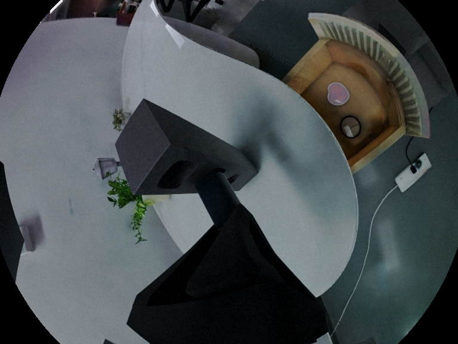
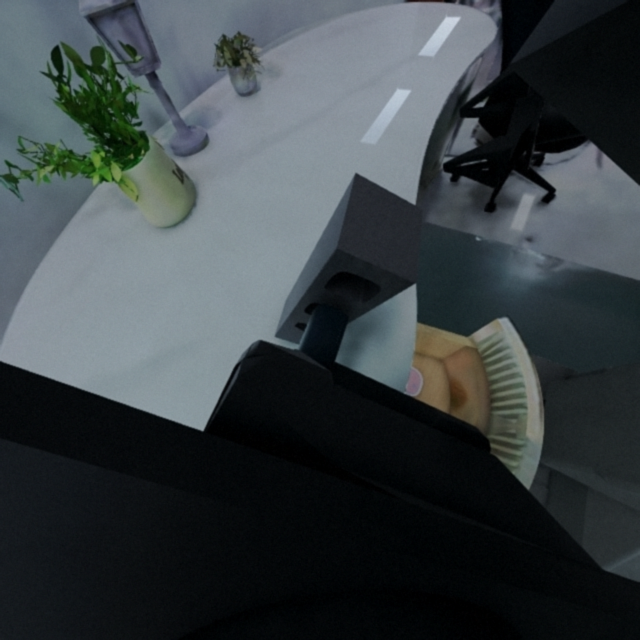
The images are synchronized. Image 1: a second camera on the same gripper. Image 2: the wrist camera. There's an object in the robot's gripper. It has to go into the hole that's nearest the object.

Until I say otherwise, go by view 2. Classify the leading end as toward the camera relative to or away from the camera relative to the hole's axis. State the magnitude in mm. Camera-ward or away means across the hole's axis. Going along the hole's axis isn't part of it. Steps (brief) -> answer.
View 2: leading end at (331,314), hole at (324,313)
View 1: leading end at (208,179), hole at (210,178)
Let g be the gap along the axis, d the offset away from view 2's camera, and s the offset to the right in view 2
s ≈ 4.5 mm
In view 2 it looks -0.4 mm out along the axis: 0.92 g + 0.4 d - 0.01 s = -0.4
In view 1 it looks -1.7 mm across the axis (right is positive): 0.63 d + 0.78 s = -1.7
Solving: g = 3.2 mm, d = -8.3 mm
Final answer: toward, 8.3 mm
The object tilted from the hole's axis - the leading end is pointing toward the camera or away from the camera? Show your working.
If it were straight, the object would be seen about 66° from end-on
It's seen about 63° from end-on
Its tail end leans 66 - 63 = 3° toward the camera, so its leading end points away from the camera
Final answer: away
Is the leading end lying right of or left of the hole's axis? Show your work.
Leading end at (331,314), hole at (324,313)
Gap along the axis ≈ 3.2 mm
Pushed straight in, it lands at (332,309)
Its miss has a component of 6.9 px right
Scale that way ≈ 1.54 px/mm
Offset = 6.9 / 1.54 = 4.5 mm
Final answer: right
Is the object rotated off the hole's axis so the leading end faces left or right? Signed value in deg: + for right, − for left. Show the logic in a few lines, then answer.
Leading end at (331,314)
30 mm back along its center line: (315,358)
If it were straight, that would be at (320,360)
The difference has a component of 6.0 px left
At about 1.75 px/mm, that's 6.0 / 1.75 = 3.4 mm
Its tail end leans asin(3.4 / 30) = 7° that way, so its leading end points right
Final answer: +7
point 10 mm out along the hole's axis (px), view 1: (217,188)
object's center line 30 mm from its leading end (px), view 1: (228,215)
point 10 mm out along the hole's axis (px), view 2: (321,326)
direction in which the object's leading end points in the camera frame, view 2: [0.33, -0.84, 0.42]
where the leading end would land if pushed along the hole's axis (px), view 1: (206,176)
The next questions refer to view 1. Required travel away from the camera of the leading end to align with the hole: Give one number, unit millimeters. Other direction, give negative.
+9.2
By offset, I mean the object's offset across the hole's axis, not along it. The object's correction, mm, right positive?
1.7 mm
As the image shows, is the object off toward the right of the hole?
No
